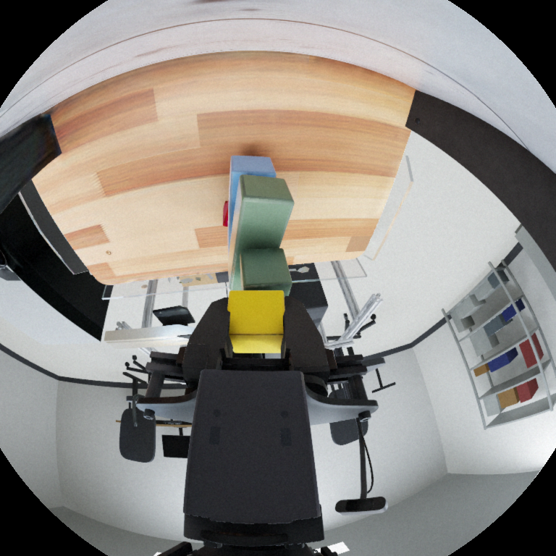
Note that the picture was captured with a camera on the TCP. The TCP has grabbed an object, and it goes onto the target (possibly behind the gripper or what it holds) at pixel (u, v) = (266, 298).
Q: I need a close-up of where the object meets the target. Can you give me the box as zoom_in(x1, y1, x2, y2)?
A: zoom_in(200, 270, 310, 380)
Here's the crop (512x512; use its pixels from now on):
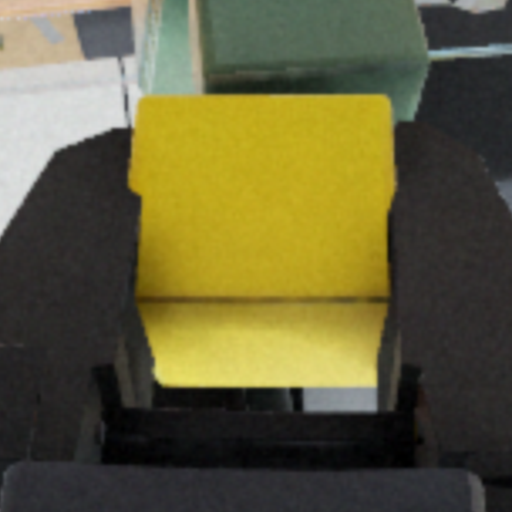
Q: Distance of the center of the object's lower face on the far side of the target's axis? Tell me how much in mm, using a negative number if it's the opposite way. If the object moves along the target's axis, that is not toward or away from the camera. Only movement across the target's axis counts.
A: -4
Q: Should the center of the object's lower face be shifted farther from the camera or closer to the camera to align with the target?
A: Farther
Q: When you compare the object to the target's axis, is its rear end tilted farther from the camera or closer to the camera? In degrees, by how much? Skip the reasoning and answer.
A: Closer, 1 degree
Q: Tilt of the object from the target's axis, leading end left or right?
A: Right
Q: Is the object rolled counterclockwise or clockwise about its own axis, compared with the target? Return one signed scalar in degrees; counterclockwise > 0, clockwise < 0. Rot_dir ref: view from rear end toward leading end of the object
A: 5
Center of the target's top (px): (311, 134)
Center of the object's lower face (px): (268, 156)
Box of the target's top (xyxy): [203, 60, 435, 196]
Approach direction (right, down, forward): [-0.17, -0.80, 0.58]
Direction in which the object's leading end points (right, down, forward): [-0.03, -0.79, 0.61]
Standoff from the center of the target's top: 4 mm
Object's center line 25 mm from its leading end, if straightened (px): (295, 339)
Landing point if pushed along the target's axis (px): (264, 126)
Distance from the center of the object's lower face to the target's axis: 7 mm
